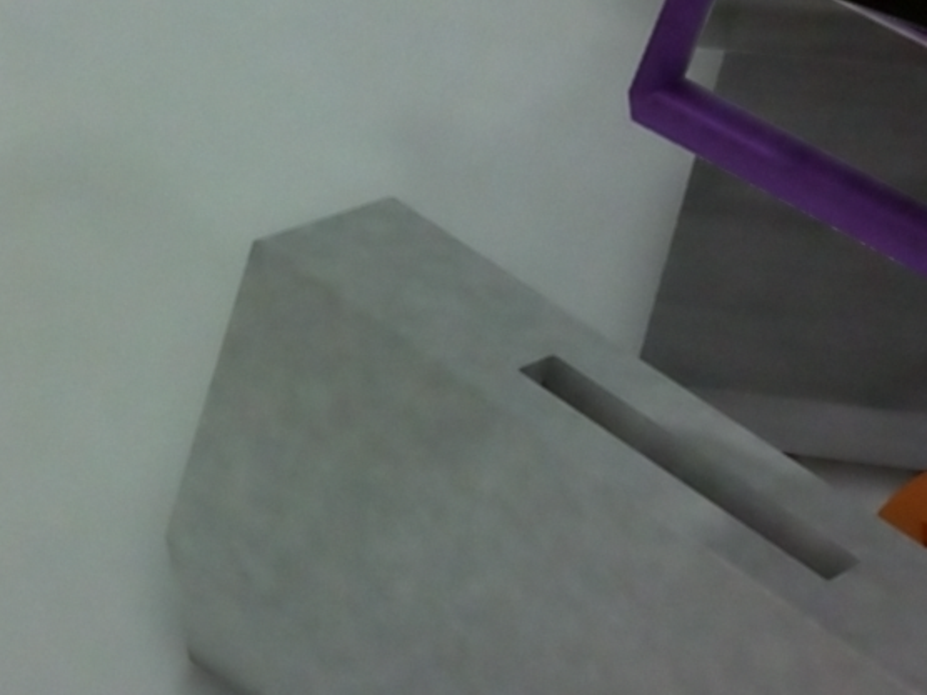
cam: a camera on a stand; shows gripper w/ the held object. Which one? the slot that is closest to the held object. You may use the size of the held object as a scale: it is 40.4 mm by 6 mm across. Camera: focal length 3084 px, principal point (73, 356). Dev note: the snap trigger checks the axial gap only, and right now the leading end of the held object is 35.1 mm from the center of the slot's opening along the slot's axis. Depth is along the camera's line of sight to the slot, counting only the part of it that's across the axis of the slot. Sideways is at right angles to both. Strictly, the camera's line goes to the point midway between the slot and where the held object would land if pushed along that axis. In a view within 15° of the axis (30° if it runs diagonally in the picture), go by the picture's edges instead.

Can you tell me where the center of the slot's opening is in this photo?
(685, 463)
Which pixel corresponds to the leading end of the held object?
(809, 206)
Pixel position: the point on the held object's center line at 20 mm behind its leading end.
(889, 26)
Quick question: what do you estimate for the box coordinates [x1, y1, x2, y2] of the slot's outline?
[516, 354, 863, 581]
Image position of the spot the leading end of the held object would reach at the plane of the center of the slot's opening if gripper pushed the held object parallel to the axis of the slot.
(690, 497)
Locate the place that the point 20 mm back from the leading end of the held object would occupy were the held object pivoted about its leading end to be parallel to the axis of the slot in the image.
(883, 23)
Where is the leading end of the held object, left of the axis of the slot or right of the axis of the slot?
right
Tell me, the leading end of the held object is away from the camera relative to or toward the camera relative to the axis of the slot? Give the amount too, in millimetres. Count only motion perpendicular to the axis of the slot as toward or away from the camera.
toward, 6.1 mm
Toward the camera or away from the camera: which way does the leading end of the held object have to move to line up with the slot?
away
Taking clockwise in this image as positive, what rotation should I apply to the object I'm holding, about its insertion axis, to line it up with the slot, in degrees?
+11°
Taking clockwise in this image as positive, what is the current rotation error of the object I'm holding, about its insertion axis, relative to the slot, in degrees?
-11°
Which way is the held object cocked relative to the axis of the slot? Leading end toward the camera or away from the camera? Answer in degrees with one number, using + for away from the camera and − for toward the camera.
0
